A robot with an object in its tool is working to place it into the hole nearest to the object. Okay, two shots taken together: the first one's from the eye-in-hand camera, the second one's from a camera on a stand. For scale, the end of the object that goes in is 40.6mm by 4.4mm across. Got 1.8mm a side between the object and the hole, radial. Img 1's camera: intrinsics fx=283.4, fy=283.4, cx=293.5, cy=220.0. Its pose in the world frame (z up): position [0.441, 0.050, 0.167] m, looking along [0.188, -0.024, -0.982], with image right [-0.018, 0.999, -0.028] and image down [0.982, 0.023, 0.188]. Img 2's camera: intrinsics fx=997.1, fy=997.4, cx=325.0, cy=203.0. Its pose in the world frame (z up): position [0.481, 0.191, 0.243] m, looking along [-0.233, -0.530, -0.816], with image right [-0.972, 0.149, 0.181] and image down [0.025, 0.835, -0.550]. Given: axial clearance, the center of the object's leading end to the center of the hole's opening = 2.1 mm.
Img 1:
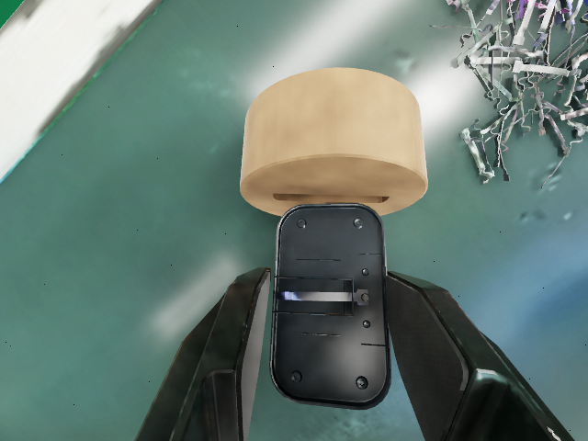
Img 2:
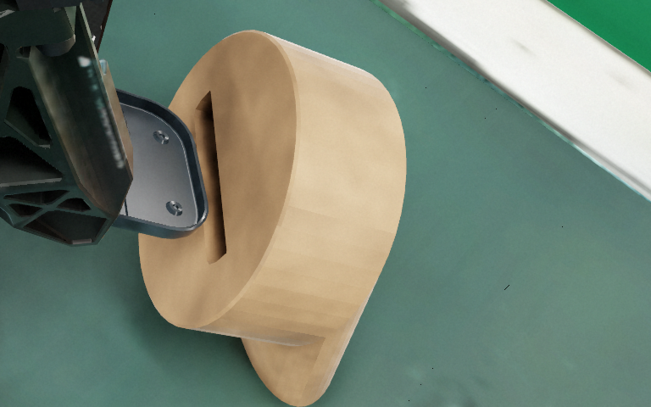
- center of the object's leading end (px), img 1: (329, 204)
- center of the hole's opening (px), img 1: (330, 198)
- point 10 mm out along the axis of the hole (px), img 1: (330, 223)
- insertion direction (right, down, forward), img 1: [0.03, -0.97, 0.26]
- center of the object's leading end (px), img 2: (197, 177)
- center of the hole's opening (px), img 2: (209, 176)
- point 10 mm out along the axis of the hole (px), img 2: (170, 165)
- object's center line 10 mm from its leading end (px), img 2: (158, 166)
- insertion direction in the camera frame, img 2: [0.80, 0.22, 0.57]
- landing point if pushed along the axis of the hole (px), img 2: (205, 179)
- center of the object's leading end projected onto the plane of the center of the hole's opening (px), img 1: (329, 199)

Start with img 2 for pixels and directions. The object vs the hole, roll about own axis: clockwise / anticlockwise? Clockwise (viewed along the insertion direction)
anticlockwise

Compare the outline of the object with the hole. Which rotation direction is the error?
Counterclockwise

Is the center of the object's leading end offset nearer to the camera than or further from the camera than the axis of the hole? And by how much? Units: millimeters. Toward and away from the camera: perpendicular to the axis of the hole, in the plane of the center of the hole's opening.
1.3 mm further

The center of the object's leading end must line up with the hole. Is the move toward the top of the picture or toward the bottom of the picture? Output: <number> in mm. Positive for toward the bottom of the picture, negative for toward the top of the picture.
-1.0

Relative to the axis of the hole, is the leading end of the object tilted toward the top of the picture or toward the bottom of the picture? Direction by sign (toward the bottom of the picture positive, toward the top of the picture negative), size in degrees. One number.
0

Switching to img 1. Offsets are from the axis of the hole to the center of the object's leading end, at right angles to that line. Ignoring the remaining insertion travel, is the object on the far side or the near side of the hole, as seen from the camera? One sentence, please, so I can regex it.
It is on the far side.

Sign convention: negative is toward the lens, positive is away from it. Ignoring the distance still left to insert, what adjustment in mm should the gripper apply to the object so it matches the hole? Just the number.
-1.6
